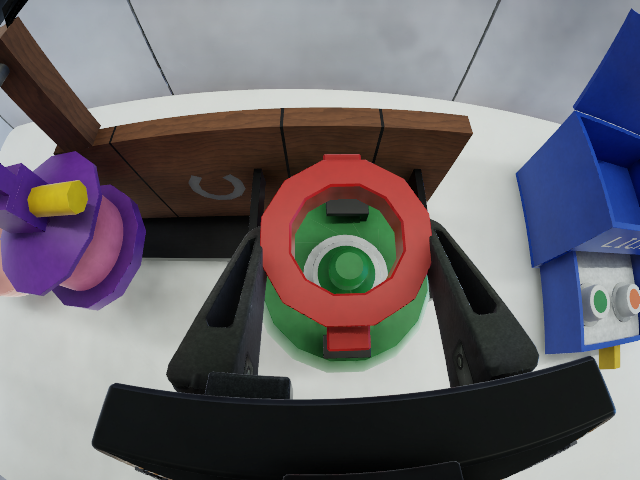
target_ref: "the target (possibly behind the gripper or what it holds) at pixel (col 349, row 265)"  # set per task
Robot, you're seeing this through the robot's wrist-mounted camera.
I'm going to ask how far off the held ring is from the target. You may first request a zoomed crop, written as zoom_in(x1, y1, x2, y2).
zoom_in(190, 40, 510, 360)
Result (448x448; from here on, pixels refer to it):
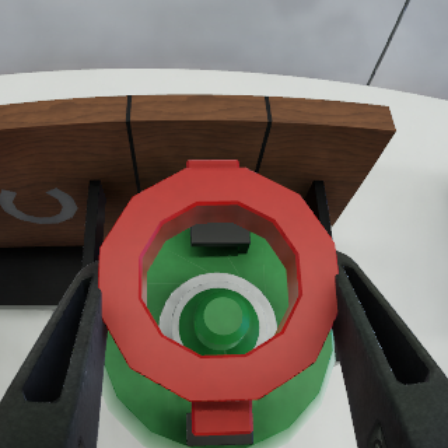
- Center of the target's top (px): (223, 315)
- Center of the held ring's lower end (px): (217, 289)
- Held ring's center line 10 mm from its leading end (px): (219, 279)
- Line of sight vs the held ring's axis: 15 deg
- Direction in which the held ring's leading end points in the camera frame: [0.02, 0.27, 0.96]
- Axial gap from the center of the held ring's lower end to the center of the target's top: 35.0 mm
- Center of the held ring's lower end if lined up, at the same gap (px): (234, 284)
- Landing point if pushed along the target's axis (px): (209, 319)
